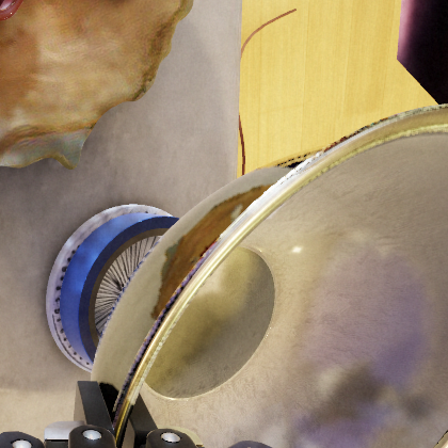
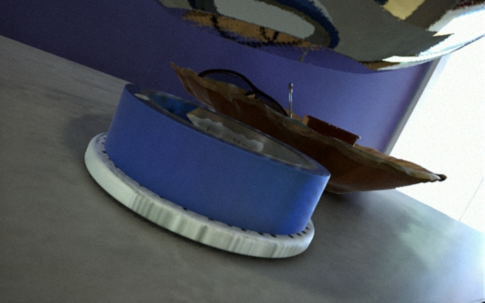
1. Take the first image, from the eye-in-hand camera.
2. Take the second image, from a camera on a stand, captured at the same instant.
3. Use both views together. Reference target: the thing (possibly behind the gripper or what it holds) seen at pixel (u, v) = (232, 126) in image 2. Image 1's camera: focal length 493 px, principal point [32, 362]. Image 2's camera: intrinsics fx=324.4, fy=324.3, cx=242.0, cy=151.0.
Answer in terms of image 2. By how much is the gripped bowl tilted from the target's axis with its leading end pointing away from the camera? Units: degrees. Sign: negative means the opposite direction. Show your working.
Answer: If it were straight, the gripped bowl would be seen about 99° from end-on
It's seen about 96° from end-on
Its tail end leans 99 - 96 = 3° toward the camera, so its leading end points away from the camera
Final answer: 3
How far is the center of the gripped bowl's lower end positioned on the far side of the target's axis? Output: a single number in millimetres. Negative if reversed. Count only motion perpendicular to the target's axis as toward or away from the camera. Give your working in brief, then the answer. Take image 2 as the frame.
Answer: Image 2: leading end at [268, 44], target at [232, 126]
Image 1: leading end at [206, 326], target at [154, 305]
Let g be the gap along the axis, d the offset away from image 2's camera, and s the offset to the right in image 2
s ≈ 0.3 mm
In image 2 it looks 36.8 mm out along the axis: 1.0 g + 0.1 d = 36.8
In image 1 it looks 26.8 mm out along the axis: 0.62 g - 0.78 d + 0.08 s = 26.8
Solving: g = 37.3 mm, d = -4.7 mm
Final answer: -4.7
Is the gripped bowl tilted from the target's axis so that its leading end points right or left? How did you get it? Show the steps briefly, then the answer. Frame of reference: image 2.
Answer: Leading end at [268, 44]
10 mm back along its center line: [275, 19]
If it were straight, that would be at [278, 21]
The difference has a component of 3.0 px left
At about 2.47 px/mm, that's 3.0 / 2.47 = 1.2 mm
Its tail end leans asin(1.2 / 10) = 7° that way, so its leading end points right
Final answer: Right
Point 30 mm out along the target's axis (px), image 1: [190, 319]
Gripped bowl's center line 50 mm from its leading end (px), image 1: [286, 376]
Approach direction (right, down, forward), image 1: [-0.37, -0.34, 0.87]
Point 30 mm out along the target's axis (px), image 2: [259, 62]
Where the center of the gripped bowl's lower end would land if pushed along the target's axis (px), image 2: [232, 127]
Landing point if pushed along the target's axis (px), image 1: [161, 308]
